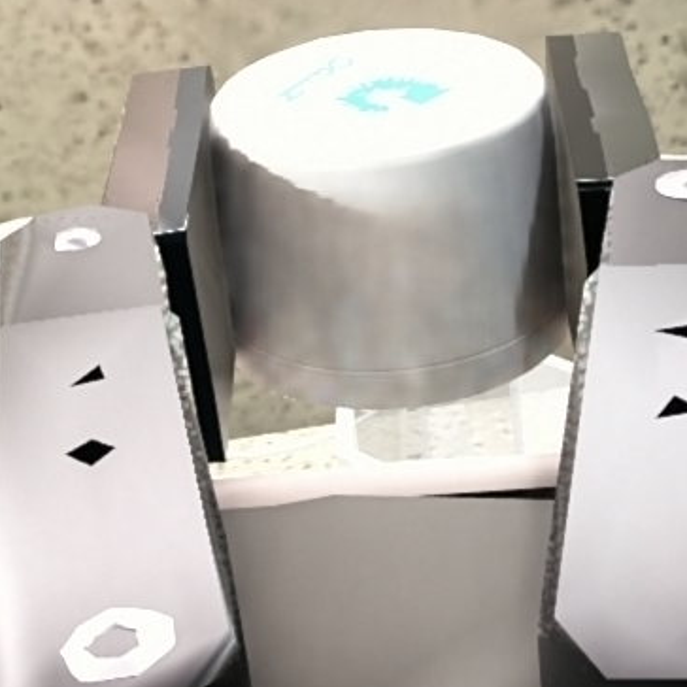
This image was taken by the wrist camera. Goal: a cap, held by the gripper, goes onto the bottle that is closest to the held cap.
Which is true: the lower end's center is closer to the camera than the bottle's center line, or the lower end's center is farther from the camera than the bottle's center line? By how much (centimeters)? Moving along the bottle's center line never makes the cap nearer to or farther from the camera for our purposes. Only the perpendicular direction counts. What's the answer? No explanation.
Farther, 0.2 cm
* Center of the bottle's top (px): (470, 412)
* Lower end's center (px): (399, 319)
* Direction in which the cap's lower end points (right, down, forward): [0.10, 0.87, 0.48]
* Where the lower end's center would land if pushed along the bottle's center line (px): (408, 408)
